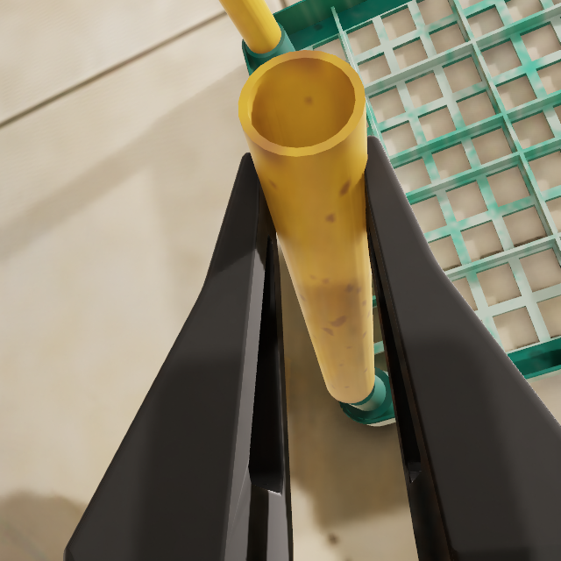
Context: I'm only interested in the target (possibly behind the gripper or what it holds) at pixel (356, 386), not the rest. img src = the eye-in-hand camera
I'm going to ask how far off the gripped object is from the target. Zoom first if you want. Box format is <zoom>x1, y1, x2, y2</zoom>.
<zoom>270, 330, 390, 450</zoom>
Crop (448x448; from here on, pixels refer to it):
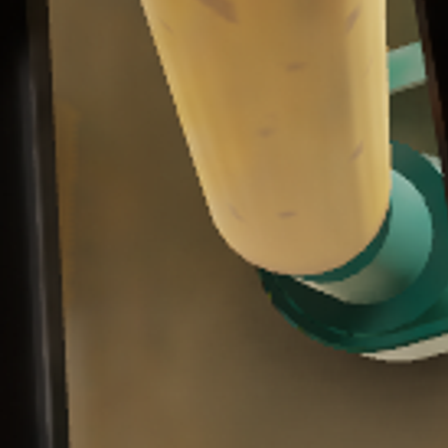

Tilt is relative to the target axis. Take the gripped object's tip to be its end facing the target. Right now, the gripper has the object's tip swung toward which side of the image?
Left

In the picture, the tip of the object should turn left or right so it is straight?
right

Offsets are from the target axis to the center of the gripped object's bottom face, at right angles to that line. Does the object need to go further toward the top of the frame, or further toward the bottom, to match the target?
Further toward the bottom

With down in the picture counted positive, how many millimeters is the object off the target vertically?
-1.8 mm

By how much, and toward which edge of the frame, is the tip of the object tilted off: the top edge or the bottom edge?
6° toward the bottom edge

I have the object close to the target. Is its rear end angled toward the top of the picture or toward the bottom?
Top

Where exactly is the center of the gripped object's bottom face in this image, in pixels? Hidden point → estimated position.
(297, 184)

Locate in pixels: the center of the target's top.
(321, 212)

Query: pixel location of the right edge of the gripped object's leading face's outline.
(391, 184)

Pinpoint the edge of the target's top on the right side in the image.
(392, 209)

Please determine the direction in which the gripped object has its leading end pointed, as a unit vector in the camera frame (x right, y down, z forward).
[0.14, 0.37, 0.92]

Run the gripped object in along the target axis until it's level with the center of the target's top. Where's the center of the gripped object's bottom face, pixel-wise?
(318, 195)

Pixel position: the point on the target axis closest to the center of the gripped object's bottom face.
(300, 201)

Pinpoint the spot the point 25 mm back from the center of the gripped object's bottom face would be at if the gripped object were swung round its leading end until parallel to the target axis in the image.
(238, 151)
